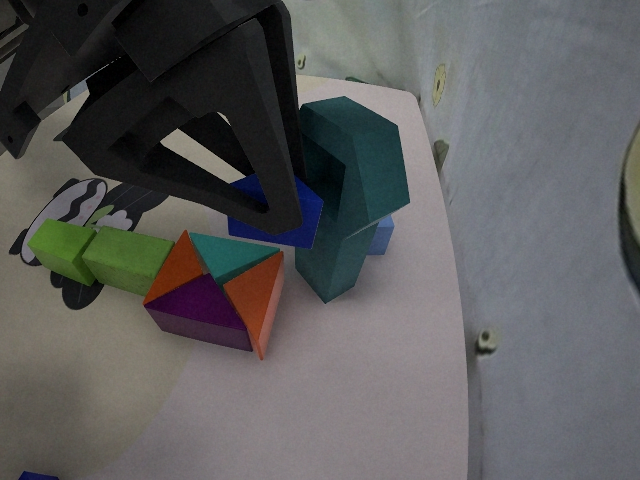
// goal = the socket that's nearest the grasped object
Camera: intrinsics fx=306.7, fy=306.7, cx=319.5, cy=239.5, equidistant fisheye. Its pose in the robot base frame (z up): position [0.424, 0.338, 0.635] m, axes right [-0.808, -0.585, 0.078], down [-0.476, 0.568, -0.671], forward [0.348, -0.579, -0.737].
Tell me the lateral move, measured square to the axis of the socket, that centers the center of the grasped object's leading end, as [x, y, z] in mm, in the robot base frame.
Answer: [0.0, 0.0, 11.2]

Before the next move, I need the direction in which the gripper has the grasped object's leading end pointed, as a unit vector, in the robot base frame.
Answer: [-0.22, -0.97, -0.06]

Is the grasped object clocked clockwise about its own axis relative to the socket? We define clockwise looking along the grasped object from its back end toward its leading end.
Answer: Yes

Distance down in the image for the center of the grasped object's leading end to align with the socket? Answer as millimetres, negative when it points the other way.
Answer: -7.9

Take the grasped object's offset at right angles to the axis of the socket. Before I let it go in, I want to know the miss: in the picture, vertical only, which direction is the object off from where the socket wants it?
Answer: Down

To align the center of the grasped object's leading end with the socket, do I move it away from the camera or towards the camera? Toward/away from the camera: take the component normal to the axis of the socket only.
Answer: Towards

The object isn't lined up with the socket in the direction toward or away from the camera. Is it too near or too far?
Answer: Too far

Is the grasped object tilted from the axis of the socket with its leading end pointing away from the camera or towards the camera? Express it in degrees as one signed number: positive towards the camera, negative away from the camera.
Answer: -6

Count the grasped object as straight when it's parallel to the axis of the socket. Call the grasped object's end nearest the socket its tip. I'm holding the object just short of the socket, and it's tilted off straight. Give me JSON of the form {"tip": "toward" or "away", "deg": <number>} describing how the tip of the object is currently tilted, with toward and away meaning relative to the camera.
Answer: {"tip": "away", "deg": 6}

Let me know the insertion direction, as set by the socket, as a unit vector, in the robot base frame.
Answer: [-0.30, -0.95, 0.00]
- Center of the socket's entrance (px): [319, 177]
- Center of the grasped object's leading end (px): [297, 206]
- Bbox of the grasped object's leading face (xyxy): [276, 162, 325, 248]
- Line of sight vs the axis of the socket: 59 deg
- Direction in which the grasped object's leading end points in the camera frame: [0.74, -0.41, 0.53]

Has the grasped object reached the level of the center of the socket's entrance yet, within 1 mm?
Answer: No
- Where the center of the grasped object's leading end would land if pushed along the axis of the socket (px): [317, 198]
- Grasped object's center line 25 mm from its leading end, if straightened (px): [244, 229]
